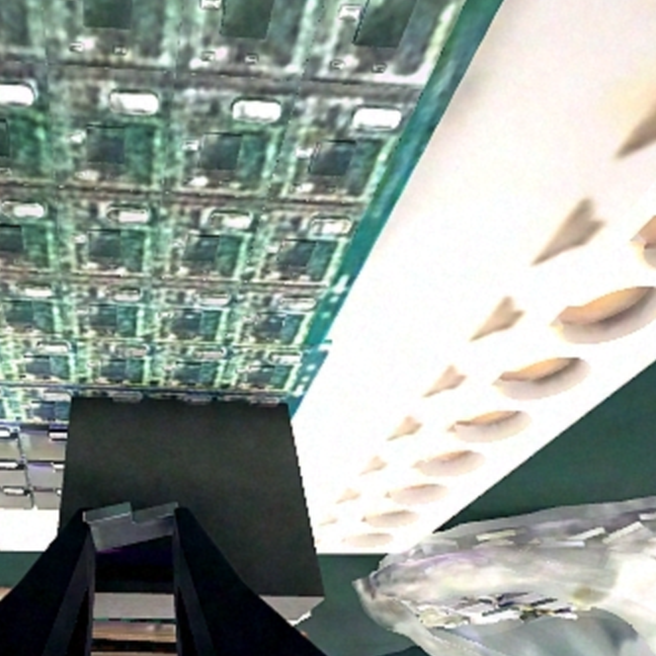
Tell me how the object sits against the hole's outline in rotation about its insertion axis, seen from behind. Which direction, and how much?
Counterclockwise, 13 degrees

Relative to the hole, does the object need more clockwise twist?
Yes.

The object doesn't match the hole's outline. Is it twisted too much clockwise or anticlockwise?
anticlockwise

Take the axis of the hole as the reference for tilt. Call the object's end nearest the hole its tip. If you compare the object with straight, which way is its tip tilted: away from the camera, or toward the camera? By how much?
Away from the camera, 4 degrees

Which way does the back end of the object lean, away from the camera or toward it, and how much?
Toward the camera, 4 degrees.

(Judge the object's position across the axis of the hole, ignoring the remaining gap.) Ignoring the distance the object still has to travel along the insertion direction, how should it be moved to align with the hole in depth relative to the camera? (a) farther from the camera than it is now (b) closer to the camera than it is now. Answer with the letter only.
b

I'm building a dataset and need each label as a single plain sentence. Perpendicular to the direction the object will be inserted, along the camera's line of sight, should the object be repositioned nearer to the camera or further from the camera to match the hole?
It should be repositioned nearer to the camera.

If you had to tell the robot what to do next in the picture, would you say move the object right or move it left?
I'd say move it right.

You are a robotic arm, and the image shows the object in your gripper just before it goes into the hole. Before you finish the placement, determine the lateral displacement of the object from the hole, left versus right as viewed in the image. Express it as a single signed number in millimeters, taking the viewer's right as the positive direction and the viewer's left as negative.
-2.6 mm

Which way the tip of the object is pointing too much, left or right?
It points too much to the right.

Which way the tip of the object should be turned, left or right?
It should be turned to the left.

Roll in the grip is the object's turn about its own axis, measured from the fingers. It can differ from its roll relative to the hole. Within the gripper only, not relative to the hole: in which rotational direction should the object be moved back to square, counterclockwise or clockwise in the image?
Clockwise

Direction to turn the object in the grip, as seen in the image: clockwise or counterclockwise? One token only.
clockwise
